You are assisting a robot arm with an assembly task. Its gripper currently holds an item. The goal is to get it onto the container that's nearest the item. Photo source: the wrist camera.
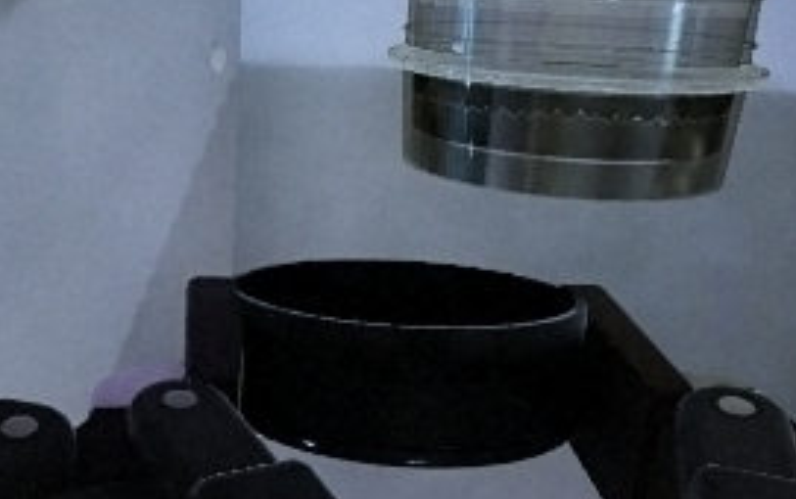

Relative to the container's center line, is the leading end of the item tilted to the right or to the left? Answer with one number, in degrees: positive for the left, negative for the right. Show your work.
Leading end at (401, 288)
10 mm back along its center line: (398, 350)
If it were straight, that would be at (396, 348)
The difference has a component of 2.3 px to the right
At about 6.44 px/mm, that's 2.3 / 6.44 = 0.4 mm
Its tail end leans asin(0.4 / 10) = 2° that way, so its leading end points to the left
So: +2

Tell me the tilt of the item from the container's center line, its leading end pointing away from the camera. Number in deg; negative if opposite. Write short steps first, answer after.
Leading end at (401, 288)
10 mm back along its center line: (398, 350)
If it were straight, that would be at (396, 348)
The difference has a component of 2.8 px nearer to the camera
At about 2.34 px/mm, that's 2.8 / 2.34 = 1.2 mm
Its tail end leans asin(1.2 / 10) = 7° that way, so its leading end points further from the camera
So: +7
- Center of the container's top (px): (556, 166)
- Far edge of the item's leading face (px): (415, 260)
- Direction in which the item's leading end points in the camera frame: [0.02, -0.99, -0.16]
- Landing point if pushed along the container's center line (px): (410, 174)
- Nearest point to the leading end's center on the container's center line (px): (543, 273)
